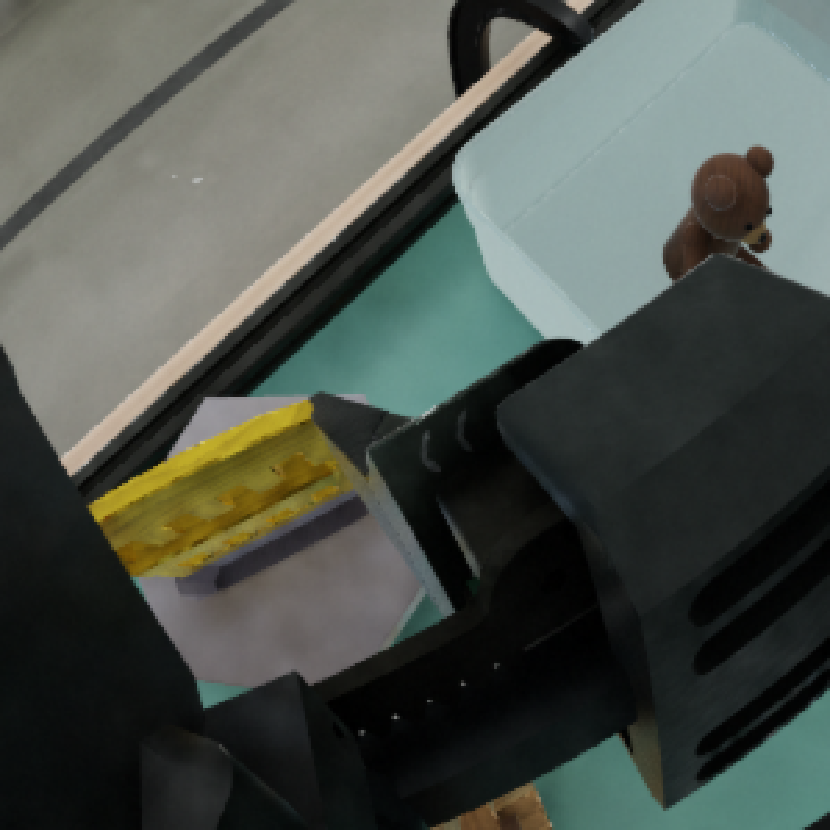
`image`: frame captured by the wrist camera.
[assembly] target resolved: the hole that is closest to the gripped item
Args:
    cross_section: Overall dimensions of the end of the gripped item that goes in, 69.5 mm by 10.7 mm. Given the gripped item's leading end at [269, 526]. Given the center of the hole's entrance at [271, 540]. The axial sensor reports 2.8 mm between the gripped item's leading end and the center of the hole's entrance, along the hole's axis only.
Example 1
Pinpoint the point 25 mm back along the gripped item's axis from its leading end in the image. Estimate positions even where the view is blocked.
[247, 518]
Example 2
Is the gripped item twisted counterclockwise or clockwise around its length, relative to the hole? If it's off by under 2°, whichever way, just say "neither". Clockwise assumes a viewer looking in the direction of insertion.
neither
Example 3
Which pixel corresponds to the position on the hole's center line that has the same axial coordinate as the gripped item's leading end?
[269, 540]
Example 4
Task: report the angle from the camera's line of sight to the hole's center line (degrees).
17°
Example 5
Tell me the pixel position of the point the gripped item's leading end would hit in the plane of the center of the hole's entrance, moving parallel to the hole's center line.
[271, 527]
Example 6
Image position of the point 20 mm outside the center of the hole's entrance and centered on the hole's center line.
[252, 536]
